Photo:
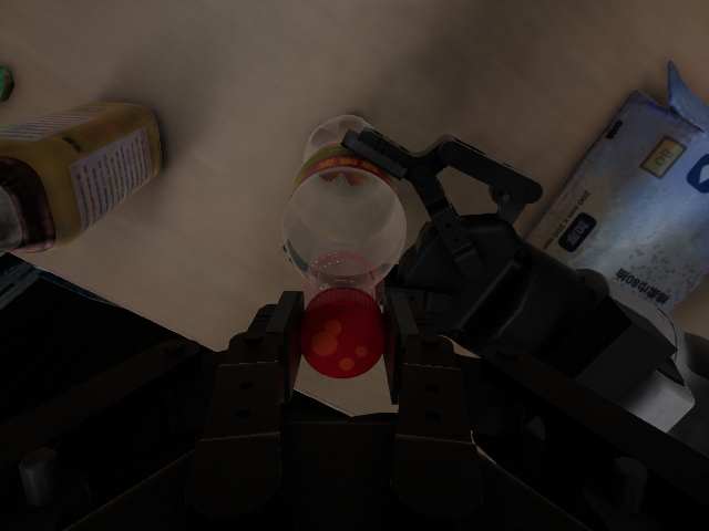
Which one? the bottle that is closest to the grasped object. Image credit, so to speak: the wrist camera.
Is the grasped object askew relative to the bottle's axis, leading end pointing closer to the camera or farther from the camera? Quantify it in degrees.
12° farther
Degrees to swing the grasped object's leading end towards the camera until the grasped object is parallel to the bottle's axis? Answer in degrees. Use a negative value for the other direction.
12
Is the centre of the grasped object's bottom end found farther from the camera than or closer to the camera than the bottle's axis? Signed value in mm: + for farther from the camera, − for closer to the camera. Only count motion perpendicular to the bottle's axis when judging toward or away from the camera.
2.3
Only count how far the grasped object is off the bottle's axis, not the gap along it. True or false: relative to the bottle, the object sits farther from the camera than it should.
True
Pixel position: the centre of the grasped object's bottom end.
(343, 323)
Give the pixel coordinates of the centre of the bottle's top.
(343, 308)
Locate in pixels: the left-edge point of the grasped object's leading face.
(302, 323)
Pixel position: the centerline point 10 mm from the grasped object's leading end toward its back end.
(343, 334)
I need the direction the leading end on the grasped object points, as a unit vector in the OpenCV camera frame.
[-0.02, -0.28, 0.96]
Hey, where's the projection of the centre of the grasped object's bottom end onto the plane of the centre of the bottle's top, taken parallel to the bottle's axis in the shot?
(342, 313)
